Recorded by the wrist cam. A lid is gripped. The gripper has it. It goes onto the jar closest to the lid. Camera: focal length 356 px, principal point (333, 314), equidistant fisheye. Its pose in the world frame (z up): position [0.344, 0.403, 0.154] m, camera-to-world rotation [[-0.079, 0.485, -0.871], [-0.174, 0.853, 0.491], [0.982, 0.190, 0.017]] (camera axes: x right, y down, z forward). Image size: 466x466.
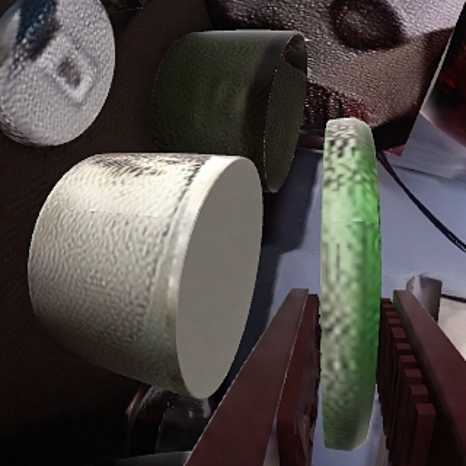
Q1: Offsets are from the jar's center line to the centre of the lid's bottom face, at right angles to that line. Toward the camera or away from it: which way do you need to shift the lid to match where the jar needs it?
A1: Away

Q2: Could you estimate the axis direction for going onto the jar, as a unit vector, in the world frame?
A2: [0.00, 0.00, -1.00]

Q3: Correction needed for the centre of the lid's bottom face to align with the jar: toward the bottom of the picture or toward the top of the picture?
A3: Down

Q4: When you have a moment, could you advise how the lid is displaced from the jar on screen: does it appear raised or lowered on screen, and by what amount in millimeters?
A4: Raised, 5.7 mm

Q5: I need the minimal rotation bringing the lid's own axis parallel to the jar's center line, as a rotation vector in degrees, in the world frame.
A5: [-10, 4, 0]

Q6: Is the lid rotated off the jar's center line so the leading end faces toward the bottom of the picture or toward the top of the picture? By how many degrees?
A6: Down, 10 degrees

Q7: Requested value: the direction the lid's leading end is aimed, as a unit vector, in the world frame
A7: [0.07, 0.17, -0.98]

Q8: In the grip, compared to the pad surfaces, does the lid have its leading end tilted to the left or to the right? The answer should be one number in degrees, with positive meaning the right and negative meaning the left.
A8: -90

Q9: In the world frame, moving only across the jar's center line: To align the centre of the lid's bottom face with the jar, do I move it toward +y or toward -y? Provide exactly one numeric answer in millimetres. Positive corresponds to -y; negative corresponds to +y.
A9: -16.4

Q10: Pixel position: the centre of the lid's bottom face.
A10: (327, 284)

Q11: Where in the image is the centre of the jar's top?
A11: (229, 279)

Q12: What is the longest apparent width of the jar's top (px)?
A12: 247 px

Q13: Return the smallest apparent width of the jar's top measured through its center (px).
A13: 75 px

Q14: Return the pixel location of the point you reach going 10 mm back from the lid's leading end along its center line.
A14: (354, 284)

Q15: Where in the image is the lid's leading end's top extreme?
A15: (329, 136)

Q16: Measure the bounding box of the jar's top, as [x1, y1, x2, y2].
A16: [175, 158, 263, 400]

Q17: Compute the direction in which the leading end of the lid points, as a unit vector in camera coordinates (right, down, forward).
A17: [-1.00, -0.01, 0.01]

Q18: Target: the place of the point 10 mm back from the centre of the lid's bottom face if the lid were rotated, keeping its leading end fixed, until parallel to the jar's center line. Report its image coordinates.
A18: (353, 289)

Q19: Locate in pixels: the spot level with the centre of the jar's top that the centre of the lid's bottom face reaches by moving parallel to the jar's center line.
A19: (214, 263)

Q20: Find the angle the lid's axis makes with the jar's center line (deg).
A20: 11 degrees
